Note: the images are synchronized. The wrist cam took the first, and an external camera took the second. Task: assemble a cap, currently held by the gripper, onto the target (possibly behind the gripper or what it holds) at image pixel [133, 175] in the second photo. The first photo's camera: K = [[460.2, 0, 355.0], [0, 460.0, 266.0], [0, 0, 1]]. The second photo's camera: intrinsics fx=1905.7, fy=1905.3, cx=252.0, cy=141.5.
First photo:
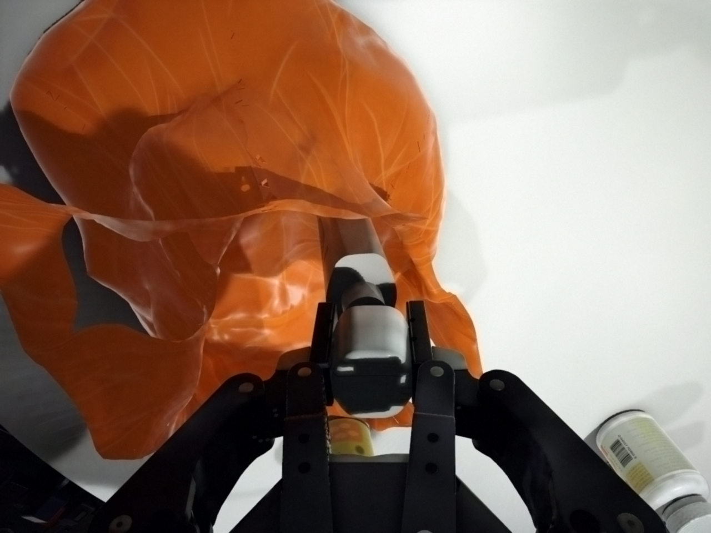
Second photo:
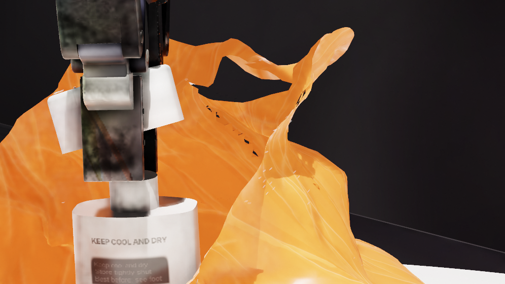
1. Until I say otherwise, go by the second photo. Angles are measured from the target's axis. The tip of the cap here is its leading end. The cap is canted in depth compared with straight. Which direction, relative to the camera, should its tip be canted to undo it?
Away from the camera

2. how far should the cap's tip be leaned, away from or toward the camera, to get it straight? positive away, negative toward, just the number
+11°

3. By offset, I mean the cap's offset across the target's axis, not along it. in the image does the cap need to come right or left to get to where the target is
right

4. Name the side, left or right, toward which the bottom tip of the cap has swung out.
right
